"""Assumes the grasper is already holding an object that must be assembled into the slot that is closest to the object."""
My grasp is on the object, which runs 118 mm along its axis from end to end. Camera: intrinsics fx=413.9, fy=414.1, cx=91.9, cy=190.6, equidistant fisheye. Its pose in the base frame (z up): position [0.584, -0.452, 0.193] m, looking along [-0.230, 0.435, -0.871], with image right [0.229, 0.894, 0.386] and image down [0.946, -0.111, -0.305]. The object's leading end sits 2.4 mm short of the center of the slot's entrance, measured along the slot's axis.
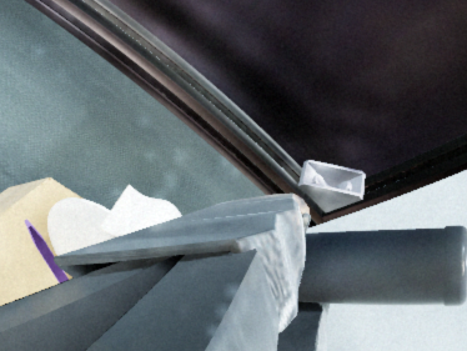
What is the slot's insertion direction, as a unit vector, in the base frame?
[-0.22, -0.24, -0.95]
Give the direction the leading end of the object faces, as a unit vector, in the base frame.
[-0.24, -0.22, -0.95]
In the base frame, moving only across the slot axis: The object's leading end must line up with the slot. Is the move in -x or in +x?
+x
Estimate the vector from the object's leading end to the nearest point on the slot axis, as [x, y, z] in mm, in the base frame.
[4.4, 0.2, -1.1]
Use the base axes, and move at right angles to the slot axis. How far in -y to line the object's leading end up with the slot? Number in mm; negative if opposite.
-0.2
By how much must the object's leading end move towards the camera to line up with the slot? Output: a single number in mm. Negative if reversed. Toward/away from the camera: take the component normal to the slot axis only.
-1.4
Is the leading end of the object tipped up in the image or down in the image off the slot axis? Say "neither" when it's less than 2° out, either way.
neither
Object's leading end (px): [61, 260]
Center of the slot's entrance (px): [59, 274]
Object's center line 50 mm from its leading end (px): [190, 271]
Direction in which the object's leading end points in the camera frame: [-0.62, 0.08, 0.78]
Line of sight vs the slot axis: 34.5°
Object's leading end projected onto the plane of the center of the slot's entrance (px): [57, 260]
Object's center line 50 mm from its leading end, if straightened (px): [192, 265]
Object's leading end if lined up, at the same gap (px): [64, 275]
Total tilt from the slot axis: 1.6°
